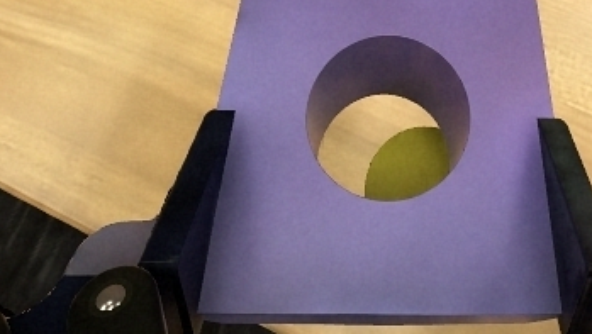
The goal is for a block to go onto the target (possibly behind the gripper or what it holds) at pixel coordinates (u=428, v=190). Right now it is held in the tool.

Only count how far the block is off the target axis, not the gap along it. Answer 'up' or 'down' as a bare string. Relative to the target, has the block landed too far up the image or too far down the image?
up

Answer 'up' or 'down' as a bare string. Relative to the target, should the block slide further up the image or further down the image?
down

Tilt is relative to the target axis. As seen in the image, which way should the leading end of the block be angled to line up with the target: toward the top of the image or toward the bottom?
top

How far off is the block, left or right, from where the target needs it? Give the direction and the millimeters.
14.1 mm left

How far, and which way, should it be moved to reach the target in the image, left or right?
14.1 mm right
